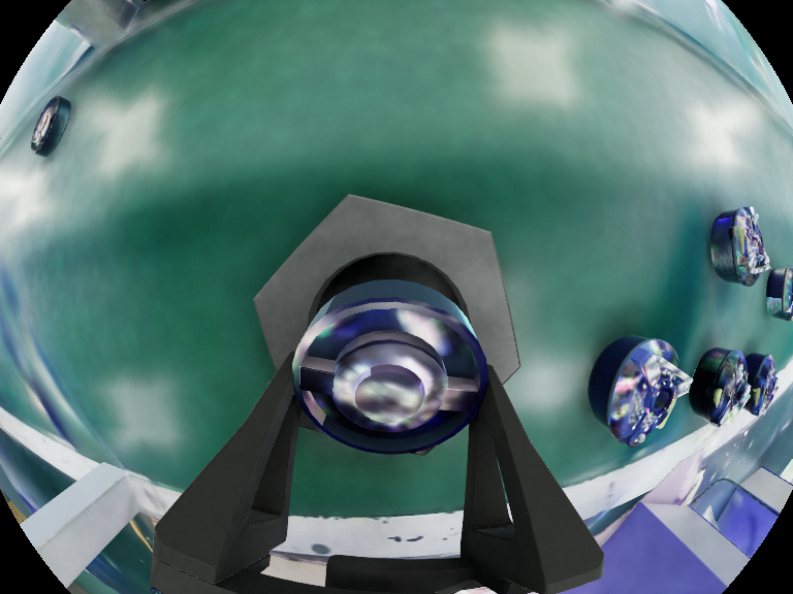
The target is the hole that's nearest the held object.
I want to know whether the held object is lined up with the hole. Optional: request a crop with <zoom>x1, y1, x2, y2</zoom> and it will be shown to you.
<zoom>280, 220, 590, 530</zoom>
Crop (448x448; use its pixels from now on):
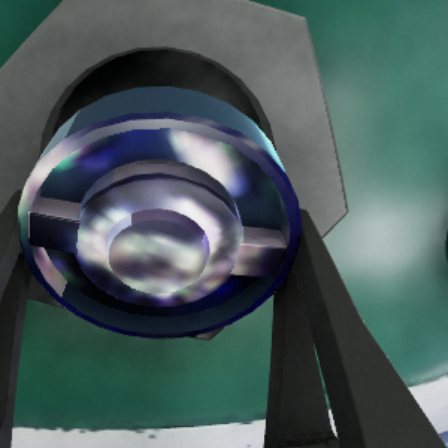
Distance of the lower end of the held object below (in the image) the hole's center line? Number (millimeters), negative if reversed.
7.2
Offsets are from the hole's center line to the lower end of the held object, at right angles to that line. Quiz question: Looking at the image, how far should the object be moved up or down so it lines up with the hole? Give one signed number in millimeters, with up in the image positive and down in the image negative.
+7.2 mm
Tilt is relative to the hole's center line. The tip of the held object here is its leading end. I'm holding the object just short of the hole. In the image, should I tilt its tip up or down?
Down
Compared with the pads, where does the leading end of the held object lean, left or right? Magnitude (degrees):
0°
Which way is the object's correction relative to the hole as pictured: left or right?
Left
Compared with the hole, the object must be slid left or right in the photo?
Left
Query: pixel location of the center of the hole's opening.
(157, 168)
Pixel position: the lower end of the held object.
(160, 204)
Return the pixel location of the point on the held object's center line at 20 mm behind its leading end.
(158, 252)
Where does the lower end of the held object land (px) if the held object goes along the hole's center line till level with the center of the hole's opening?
(160, 193)
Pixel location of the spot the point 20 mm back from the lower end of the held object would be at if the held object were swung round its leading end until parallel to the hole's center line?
(160, 230)
